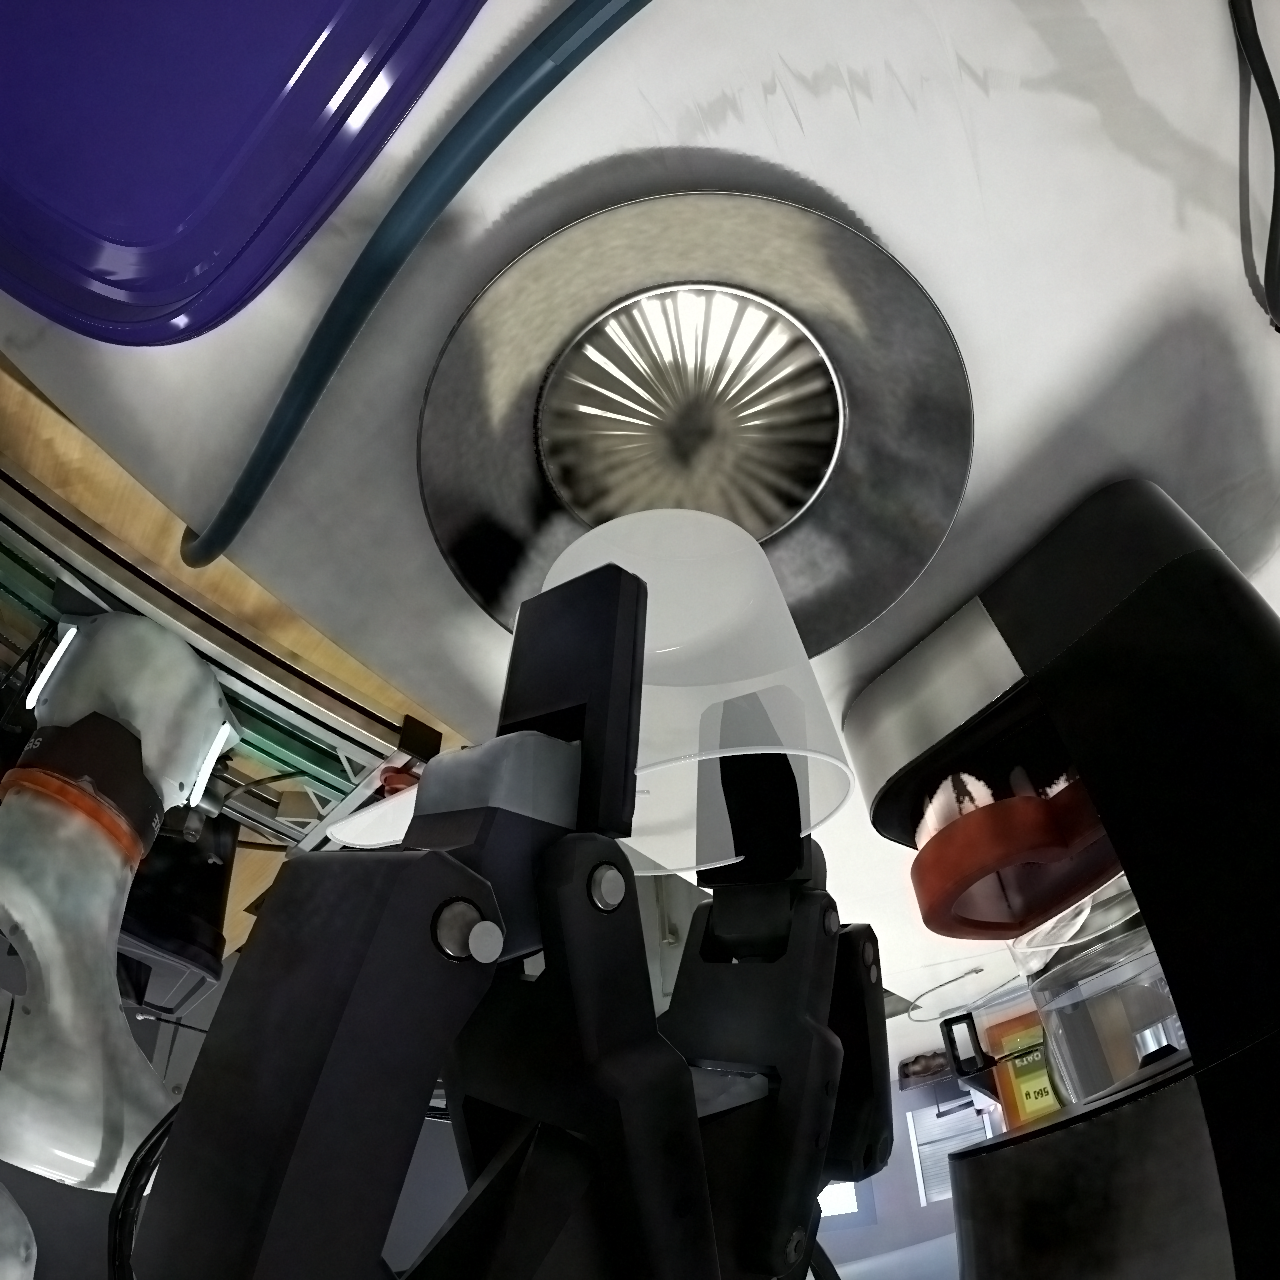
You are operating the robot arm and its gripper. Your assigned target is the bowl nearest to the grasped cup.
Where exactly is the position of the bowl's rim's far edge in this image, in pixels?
(734, 679)
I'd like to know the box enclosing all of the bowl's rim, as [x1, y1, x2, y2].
[422, 196, 968, 682]
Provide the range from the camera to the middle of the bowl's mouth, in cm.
15.0 cm
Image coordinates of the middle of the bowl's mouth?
(708, 487)
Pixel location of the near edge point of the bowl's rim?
(657, 199)
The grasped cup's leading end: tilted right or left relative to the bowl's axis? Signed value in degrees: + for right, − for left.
-3
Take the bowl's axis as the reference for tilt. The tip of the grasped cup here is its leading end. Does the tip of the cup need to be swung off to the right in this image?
Yes.
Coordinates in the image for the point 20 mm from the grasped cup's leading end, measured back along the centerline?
(672, 674)
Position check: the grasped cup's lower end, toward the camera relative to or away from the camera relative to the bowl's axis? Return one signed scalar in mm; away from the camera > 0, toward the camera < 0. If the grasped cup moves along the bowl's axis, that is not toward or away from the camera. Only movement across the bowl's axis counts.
1.0
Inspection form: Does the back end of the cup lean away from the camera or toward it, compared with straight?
The back end leans 10° away from the camera.
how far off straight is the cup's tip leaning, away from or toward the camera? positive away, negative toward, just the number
-10°
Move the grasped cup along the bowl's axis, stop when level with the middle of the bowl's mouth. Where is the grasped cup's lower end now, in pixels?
(646, 502)
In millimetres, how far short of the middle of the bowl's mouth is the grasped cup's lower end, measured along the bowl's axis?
31.8 mm
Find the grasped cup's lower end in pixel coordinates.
(655, 588)
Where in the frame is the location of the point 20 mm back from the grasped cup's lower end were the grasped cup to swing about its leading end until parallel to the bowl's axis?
(662, 662)
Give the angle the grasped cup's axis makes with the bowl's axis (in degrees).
11°
